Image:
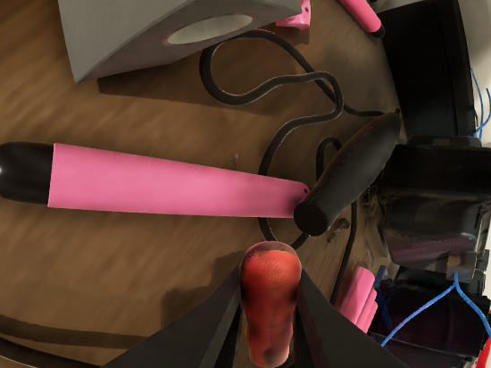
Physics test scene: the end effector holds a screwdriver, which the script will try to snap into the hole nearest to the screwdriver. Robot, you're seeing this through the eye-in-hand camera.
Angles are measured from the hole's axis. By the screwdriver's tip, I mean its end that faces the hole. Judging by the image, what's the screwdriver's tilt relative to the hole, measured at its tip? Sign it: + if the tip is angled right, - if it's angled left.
13°
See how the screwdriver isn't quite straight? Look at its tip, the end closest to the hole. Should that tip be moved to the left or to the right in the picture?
Left
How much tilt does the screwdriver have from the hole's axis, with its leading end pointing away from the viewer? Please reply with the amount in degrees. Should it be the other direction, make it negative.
-4
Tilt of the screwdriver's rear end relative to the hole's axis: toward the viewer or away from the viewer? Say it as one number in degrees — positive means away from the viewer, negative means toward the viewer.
4
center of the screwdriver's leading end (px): (270, 250)
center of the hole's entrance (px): (210, 29)
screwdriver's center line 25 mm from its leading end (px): (270, 301)
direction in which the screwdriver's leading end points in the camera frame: [-0.01, -0.91, -0.41]
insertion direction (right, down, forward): [-0.24, -0.90, -0.36]
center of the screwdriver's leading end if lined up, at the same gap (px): (271, 249)
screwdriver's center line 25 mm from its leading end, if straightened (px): (285, 302)
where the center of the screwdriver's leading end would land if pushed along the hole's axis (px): (209, 30)
